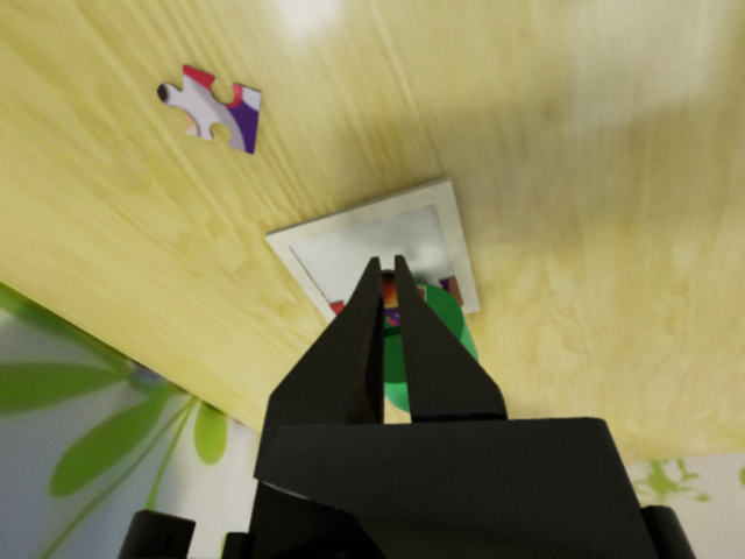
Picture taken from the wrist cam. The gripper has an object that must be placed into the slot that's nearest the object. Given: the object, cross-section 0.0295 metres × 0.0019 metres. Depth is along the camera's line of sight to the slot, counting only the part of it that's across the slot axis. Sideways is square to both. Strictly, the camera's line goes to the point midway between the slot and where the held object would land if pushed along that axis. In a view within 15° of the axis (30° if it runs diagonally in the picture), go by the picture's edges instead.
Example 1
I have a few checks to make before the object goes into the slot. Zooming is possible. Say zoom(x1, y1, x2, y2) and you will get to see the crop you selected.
zoom(320, 200, 510, 390)
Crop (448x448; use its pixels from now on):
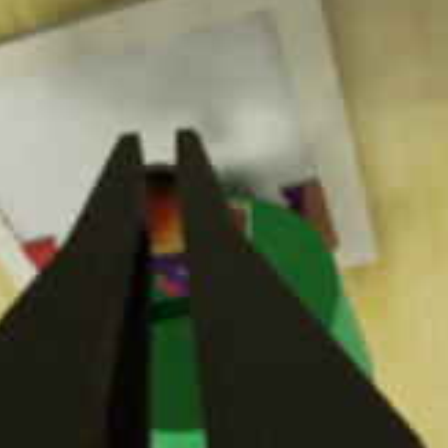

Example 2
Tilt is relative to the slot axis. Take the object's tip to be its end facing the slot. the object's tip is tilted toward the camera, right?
no
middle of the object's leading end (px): (182, 292)

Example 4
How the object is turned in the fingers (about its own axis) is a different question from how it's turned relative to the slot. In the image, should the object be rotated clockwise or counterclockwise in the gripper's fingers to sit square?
counterclockwise

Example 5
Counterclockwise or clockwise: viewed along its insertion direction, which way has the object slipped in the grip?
It has slipped clockwise in the grip.

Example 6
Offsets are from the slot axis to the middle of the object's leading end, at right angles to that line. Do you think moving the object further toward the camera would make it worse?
Yes

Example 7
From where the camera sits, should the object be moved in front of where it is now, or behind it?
behind
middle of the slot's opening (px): (199, 302)
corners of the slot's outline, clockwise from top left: (134, 307), (266, 276), (268, 296), (134, 327)

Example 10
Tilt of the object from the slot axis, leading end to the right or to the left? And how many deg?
10 degrees left
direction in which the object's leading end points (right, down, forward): [0.13, 0.54, 0.83]

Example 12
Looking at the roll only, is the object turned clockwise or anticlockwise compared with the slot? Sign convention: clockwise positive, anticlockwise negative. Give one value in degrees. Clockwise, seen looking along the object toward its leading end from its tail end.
13

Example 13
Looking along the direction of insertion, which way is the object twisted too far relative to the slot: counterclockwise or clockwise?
clockwise
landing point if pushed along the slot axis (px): (200, 320)
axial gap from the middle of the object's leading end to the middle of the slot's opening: 11.6 mm
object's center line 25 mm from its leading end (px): (173, 238)
